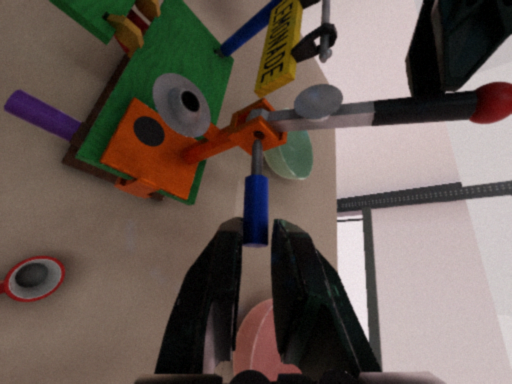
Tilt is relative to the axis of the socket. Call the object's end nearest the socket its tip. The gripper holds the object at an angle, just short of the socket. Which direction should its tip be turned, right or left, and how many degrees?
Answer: Right, 8 degrees
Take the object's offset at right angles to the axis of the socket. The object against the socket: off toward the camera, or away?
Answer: toward the camera
